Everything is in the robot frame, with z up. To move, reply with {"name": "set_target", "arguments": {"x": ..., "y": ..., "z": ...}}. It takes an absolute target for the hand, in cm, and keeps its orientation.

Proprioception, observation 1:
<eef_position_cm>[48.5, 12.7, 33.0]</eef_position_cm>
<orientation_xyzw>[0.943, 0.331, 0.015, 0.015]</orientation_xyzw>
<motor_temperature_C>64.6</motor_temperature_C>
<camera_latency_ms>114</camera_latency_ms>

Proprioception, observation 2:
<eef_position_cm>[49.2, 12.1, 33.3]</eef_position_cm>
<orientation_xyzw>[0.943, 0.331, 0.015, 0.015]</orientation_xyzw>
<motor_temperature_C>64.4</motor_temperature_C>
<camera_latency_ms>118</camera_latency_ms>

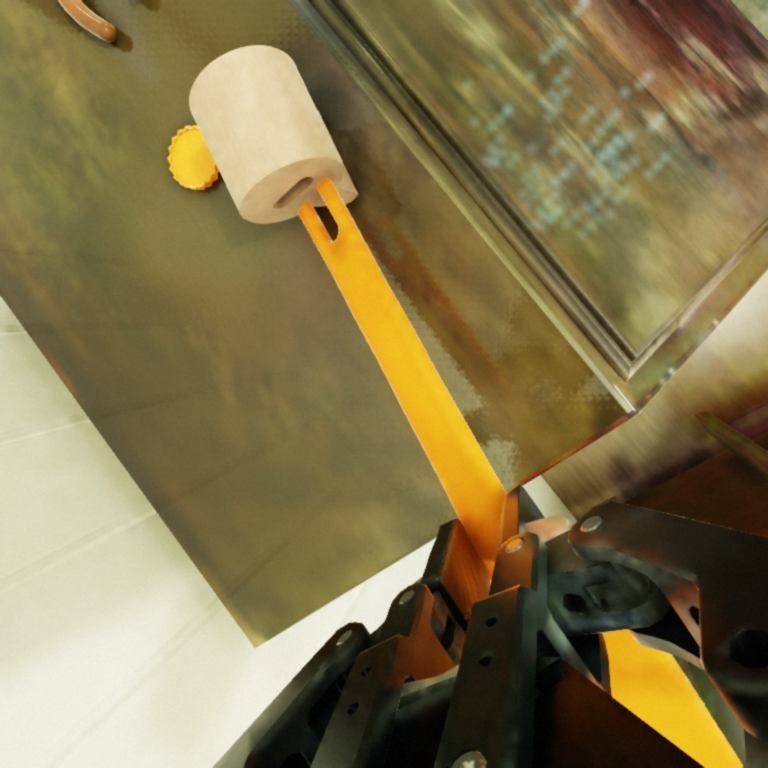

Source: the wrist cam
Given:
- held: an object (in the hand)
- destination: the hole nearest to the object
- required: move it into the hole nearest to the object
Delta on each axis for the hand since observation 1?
[0.7, -0.6, 0.3]
